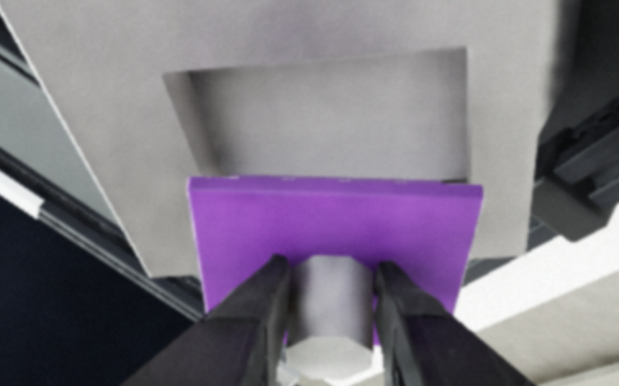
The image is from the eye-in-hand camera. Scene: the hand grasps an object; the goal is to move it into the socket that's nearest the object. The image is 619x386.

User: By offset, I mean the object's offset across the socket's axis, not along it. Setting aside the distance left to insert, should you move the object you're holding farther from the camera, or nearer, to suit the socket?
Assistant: Nearer
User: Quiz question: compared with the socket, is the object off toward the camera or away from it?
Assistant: Away from it
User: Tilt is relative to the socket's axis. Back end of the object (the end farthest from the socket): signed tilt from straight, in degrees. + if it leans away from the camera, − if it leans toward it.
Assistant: -3°
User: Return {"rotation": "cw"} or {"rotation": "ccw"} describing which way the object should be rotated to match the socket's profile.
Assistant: {"rotation": "ccw"}
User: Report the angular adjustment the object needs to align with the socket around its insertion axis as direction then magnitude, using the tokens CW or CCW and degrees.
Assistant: CCW 9
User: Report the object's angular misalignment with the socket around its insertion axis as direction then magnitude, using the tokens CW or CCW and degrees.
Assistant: CW 9
